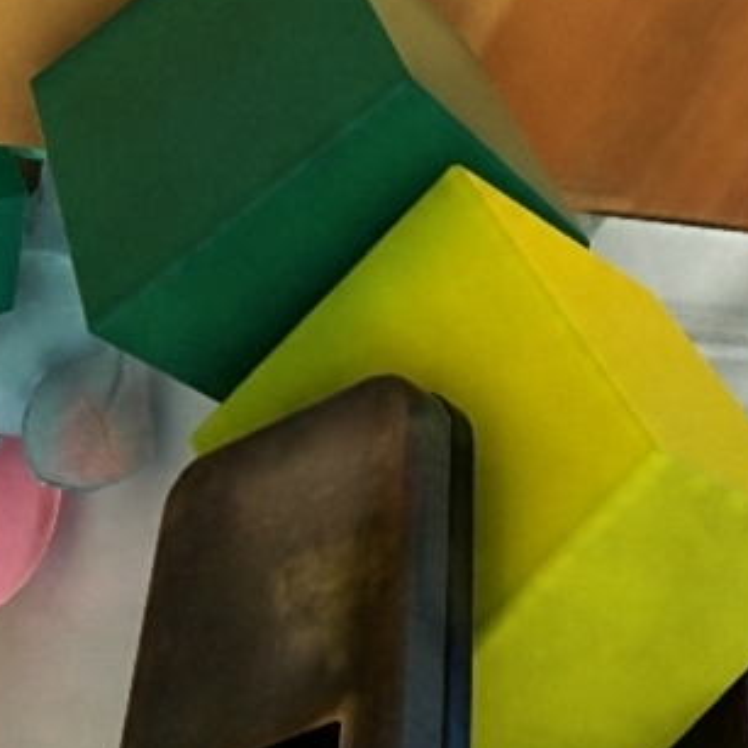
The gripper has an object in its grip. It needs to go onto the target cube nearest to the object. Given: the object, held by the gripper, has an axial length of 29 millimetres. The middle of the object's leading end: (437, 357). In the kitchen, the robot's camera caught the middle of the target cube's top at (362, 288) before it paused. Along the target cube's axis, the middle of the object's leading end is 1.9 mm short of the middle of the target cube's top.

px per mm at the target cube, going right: 13.4
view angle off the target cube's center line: 51 deg
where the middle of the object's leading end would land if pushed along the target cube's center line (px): (429, 339)
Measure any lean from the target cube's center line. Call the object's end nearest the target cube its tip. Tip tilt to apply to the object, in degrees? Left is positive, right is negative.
-4°
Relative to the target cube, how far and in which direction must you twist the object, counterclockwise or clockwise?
Twist it 6° clockwise.
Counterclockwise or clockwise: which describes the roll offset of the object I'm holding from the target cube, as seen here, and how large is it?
Counterclockwise, 6°.
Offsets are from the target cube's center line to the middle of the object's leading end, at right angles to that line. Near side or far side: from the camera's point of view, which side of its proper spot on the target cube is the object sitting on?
Far side
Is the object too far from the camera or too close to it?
Too far from the camera, by 9.7 mm.
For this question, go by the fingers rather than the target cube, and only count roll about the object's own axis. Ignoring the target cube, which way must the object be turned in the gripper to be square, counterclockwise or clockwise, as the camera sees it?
It must be turned clockwise in the gripper.
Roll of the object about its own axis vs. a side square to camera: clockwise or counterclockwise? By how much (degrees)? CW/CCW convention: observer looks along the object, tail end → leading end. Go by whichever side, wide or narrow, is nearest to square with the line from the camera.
counterclockwise, 21 deg
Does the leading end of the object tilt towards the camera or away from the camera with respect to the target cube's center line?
away
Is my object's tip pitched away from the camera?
Yes.
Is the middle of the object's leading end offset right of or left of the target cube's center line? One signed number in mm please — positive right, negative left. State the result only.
3.0
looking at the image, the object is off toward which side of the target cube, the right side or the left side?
the right side
